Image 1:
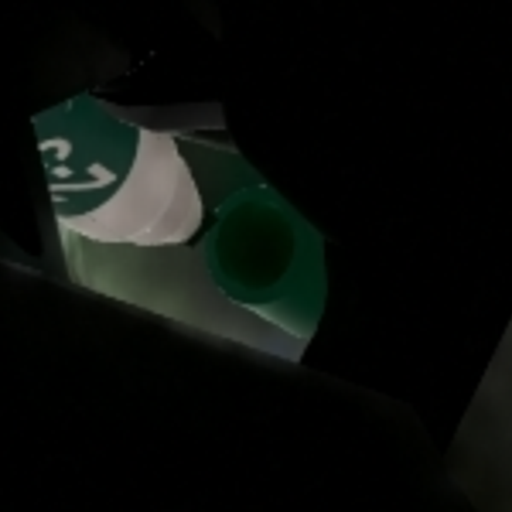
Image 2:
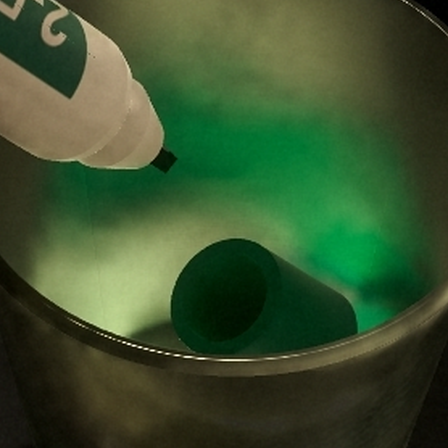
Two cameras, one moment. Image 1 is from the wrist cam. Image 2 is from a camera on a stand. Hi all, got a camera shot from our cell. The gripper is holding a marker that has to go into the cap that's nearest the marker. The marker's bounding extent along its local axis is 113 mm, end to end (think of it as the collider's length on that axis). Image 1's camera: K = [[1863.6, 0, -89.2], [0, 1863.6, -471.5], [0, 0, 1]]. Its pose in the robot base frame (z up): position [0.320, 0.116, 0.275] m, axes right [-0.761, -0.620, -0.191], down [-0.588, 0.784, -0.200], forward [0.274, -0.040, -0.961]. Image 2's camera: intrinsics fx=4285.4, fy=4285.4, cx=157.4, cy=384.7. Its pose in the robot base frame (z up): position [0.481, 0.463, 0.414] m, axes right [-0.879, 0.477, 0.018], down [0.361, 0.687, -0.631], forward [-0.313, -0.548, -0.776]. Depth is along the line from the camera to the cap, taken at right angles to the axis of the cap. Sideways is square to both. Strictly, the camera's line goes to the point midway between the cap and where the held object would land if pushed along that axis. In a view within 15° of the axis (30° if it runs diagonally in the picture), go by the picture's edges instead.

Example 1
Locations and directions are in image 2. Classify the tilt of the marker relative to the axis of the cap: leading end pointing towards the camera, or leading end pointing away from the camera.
Towards
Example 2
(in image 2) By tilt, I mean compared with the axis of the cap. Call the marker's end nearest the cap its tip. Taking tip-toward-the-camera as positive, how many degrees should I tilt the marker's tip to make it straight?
-4 degrees
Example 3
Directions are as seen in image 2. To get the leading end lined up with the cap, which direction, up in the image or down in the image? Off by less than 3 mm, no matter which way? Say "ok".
Down
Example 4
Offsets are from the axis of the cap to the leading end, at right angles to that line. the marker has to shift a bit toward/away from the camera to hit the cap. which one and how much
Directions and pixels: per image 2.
away, 1 mm
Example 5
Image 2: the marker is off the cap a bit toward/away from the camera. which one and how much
toward, 1 mm
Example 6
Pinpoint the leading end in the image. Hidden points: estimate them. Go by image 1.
(205, 227)
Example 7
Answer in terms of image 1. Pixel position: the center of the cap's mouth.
(254, 244)
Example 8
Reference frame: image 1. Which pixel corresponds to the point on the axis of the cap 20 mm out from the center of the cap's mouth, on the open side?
(185, 206)
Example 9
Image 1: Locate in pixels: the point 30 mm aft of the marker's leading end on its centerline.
(83, 143)
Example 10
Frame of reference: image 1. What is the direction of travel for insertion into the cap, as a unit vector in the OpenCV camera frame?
[0.59, 0.50, 0.64]
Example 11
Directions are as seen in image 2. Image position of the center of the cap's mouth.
(224, 296)
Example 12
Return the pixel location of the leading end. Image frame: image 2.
(166, 159)
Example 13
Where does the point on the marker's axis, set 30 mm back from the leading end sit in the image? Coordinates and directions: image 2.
(28, 67)
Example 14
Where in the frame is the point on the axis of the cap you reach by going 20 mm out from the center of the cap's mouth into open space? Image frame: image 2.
(150, 243)
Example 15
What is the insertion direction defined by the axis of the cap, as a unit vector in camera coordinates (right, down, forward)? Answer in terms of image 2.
[0.48, 0.32, 0.82]
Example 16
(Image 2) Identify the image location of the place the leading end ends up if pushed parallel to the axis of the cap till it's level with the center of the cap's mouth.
(273, 239)
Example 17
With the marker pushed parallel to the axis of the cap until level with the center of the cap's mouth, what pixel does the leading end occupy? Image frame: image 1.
(307, 281)
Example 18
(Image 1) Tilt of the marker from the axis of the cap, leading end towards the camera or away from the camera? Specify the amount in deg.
Towards, 2°
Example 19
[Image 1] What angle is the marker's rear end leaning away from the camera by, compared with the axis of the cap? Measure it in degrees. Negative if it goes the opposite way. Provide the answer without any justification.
+2
